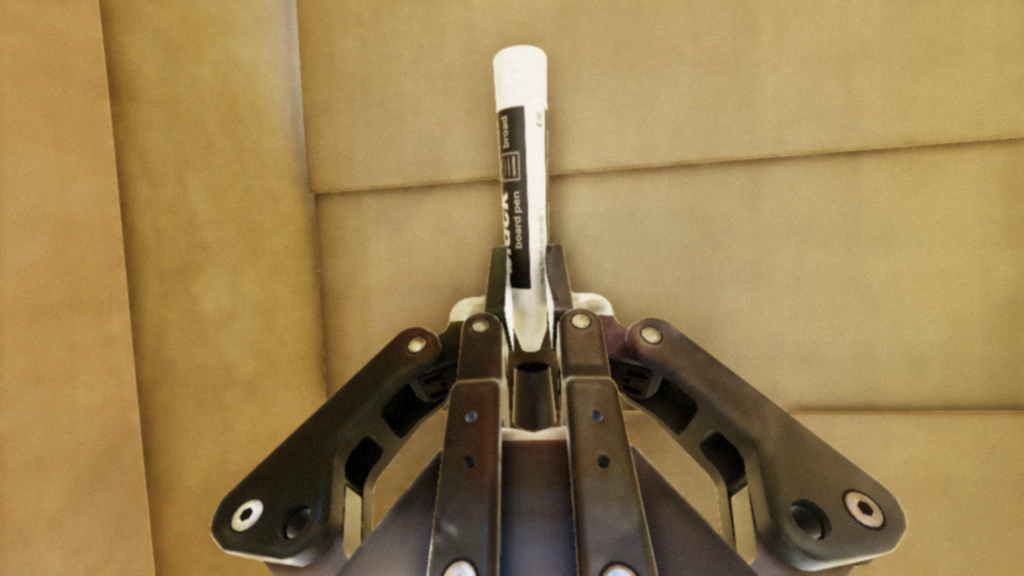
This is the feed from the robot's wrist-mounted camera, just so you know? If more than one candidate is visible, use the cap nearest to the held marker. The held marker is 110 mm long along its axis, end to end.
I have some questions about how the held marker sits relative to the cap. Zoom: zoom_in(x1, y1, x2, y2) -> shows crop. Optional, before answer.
zoom_in(470, 250, 640, 420)
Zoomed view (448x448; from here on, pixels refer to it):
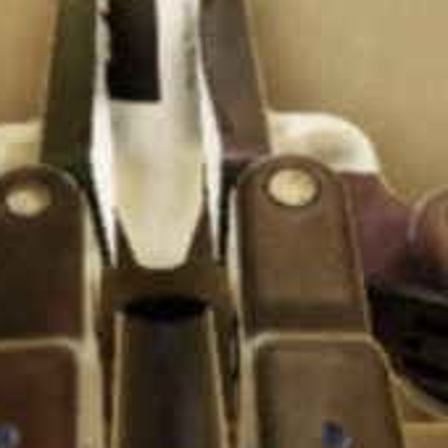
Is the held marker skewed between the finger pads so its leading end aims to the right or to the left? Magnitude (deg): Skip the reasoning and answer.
left, 1°
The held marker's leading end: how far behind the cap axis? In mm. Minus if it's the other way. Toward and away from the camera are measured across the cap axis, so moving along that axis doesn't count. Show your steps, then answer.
Leading end at [160, 257], cap at [164, 310]
Gap along the axis ≈ 7.6 mm
Pushed straight in, it lands at [162, 303]
Its miss has a component of 6.3 px away from the viewer
Scale that way ≈ 1.73 px/mm
Offset = 6.3 / 1.73 = 3.6 mm
=> 3.6
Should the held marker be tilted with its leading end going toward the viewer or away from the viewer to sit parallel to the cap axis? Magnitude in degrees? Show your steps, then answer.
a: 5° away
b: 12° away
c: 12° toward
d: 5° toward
If it were straight, the held marker would be seen about 77° from end-on
It's seen about 65° from end-on
Its back end leans 77 - 65 = 12° toward the viewer, so its leading end points away from the viewer
=> c
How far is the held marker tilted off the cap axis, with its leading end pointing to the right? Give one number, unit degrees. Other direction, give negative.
0
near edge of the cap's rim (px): [164, 323]
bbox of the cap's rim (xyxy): [119, 298, 208, 323]
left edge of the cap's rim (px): [118, 311]
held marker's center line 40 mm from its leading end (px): [151, 15]
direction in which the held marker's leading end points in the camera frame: [0.05, 0.97, 0.25]
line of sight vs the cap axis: 74°
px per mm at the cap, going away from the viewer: 1.8
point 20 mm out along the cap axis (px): [159, 185]
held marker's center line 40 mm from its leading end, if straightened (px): [150, 13]
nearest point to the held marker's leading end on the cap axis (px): [162, 262]
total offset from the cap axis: 3.6 mm
